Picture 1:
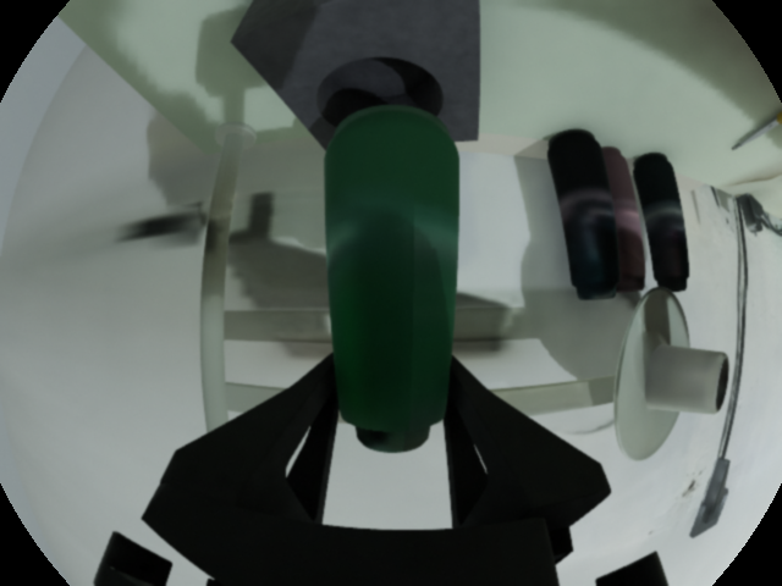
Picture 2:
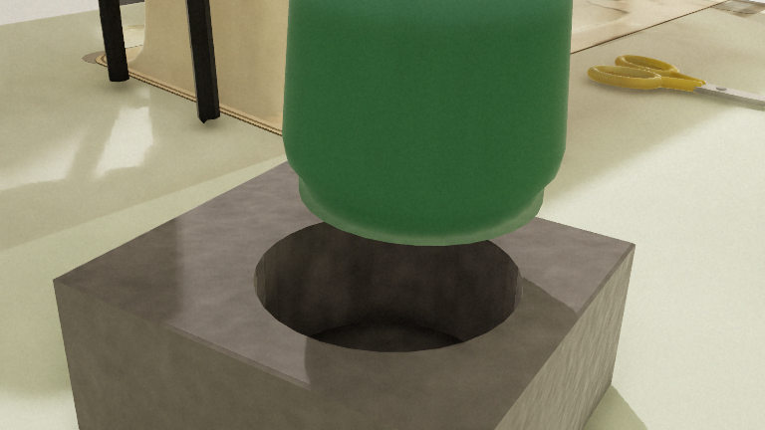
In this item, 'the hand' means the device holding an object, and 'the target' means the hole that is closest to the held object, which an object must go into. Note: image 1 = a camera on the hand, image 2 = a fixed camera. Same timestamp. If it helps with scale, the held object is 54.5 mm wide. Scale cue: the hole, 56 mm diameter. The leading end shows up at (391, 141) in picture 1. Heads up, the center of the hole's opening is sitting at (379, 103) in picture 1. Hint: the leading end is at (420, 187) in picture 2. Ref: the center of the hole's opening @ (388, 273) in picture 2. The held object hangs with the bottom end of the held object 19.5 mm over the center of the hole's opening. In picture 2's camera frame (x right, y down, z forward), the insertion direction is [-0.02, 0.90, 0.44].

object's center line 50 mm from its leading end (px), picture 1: (392, 254)
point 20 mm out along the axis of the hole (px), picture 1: (379, 137)
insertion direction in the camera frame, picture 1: [-0.01, -0.99, 0.10]
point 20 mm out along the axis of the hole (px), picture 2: (390, 186)
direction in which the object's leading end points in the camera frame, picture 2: [-0.03, 0.89, 0.45]
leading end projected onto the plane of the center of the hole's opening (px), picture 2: (416, 271)
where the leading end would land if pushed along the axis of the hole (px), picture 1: (391, 107)
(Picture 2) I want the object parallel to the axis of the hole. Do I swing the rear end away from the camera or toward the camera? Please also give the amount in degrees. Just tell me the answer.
away, 1 deg
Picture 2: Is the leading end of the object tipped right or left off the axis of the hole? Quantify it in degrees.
0 deg
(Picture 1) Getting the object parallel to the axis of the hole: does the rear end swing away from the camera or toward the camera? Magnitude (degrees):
toward, 1 deg
